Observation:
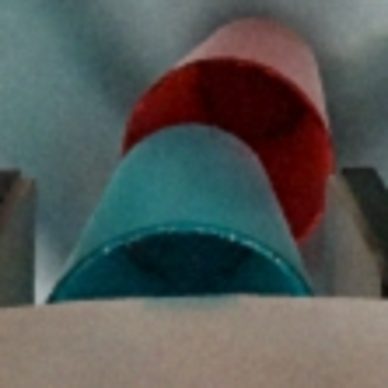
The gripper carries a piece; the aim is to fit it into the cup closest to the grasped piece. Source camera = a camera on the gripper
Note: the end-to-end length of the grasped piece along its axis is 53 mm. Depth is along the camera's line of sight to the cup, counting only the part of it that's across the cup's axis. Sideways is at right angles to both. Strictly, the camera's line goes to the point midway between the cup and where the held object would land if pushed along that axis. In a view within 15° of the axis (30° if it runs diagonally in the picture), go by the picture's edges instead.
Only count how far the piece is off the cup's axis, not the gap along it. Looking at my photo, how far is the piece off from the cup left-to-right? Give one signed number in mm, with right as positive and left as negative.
-4 mm
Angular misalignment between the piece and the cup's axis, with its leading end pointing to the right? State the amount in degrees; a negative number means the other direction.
-8
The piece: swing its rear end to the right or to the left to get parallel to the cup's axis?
Left
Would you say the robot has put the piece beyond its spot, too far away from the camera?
Yes
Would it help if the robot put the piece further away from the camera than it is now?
No
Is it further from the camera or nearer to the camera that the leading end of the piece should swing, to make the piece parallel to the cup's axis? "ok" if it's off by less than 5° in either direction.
ok
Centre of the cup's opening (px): [226, 164]
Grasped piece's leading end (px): [190, 204]
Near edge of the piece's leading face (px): [219, 127]
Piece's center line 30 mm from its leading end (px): [185, 285]
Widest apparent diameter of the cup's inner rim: 204 px
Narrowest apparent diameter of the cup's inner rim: 194 px
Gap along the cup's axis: 0.5 cm
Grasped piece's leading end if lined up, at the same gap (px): [223, 173]
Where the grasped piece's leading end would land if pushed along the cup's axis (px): [194, 193]
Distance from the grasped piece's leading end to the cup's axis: 0.9 cm
